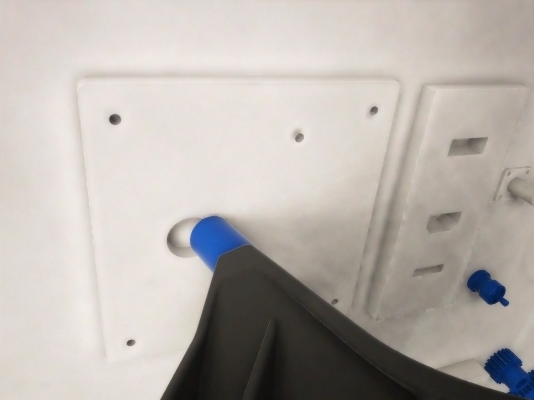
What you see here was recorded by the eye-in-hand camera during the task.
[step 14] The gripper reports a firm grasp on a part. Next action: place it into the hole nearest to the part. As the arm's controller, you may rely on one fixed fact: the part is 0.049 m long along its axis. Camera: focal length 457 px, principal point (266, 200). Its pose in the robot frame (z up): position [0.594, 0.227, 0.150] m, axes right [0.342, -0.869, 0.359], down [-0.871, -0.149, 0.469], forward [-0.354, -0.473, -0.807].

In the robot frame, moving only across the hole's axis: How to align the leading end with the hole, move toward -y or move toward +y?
+y
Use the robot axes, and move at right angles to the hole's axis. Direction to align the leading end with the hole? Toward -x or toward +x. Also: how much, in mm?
3.3 mm -x
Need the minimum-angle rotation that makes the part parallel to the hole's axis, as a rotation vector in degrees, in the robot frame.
[-5, -9, 0]
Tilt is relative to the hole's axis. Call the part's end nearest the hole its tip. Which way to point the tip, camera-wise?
Toward the camera.
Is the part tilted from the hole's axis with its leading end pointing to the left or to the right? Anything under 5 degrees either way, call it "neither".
left
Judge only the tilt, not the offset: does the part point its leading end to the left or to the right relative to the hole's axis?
left
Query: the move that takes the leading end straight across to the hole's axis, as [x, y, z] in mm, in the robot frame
[-3.3, 5.9, 0.0]
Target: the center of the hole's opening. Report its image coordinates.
(190, 238)
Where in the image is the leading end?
(210, 236)
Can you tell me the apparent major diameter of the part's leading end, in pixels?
45
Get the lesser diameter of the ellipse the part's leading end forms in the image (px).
37
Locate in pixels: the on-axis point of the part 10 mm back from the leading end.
(221, 247)
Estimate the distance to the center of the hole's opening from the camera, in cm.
16.7 cm
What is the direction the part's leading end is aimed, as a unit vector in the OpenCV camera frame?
[-0.49, -0.33, 0.81]
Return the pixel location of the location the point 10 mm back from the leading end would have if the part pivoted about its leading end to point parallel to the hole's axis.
(218, 251)
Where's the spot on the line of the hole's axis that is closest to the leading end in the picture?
(192, 242)
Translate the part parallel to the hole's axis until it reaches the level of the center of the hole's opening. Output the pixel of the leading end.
(208, 232)
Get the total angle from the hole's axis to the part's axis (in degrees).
11
